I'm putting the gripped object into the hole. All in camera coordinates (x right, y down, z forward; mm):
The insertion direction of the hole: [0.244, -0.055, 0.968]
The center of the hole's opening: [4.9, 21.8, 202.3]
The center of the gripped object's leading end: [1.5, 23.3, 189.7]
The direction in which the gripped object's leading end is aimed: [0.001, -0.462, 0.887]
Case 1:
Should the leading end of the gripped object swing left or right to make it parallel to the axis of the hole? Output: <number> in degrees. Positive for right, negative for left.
13
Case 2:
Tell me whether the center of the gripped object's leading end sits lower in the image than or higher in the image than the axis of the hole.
lower
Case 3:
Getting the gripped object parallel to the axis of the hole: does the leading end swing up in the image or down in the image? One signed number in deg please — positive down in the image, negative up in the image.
24
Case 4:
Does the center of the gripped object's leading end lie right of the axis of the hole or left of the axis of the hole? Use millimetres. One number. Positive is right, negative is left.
-0.1
